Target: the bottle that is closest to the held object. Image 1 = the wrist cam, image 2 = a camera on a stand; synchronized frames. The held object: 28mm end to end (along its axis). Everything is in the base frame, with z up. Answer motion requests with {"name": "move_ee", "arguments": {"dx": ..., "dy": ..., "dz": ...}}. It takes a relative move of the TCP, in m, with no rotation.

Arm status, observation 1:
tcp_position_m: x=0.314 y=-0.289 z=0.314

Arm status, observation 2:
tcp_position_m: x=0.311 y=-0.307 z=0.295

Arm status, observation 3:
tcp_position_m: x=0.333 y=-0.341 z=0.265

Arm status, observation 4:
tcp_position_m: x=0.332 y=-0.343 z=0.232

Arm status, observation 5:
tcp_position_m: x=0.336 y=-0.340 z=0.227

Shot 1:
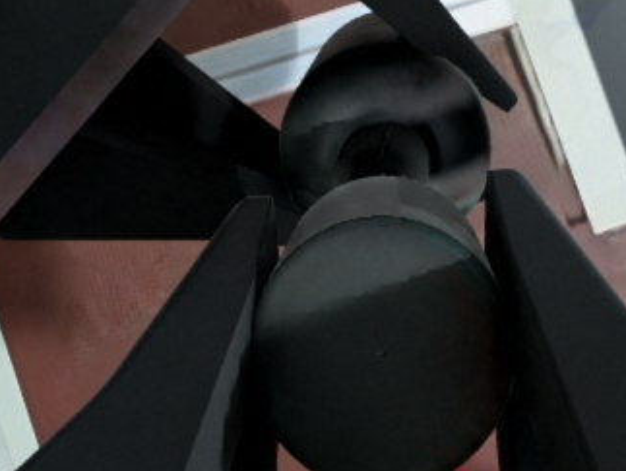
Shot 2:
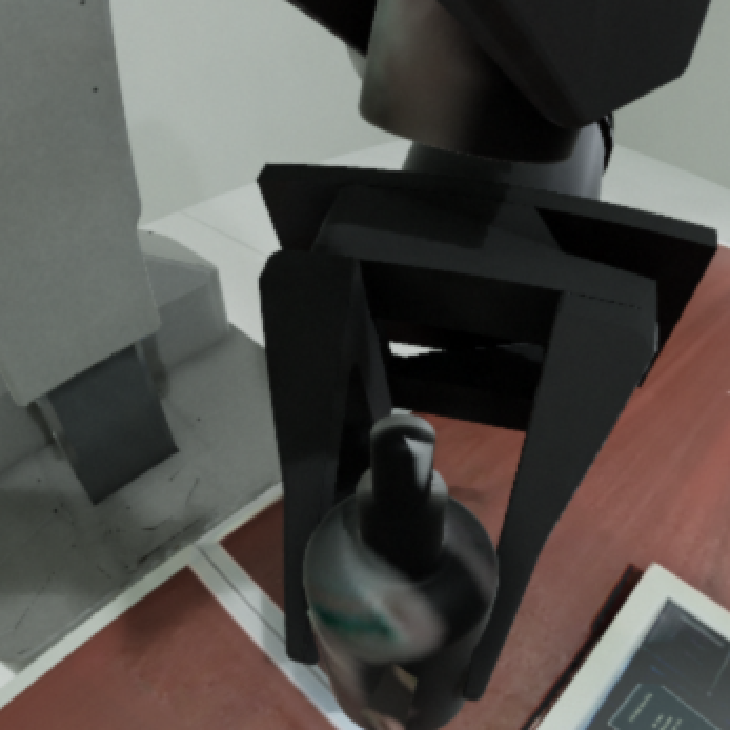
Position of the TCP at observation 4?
x=0.332 y=-0.343 z=0.232
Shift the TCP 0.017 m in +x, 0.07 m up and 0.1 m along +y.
{"name": "move_ee", "arguments": {"dx": 0.017, "dy": 0.100, "dz": 0.070}}
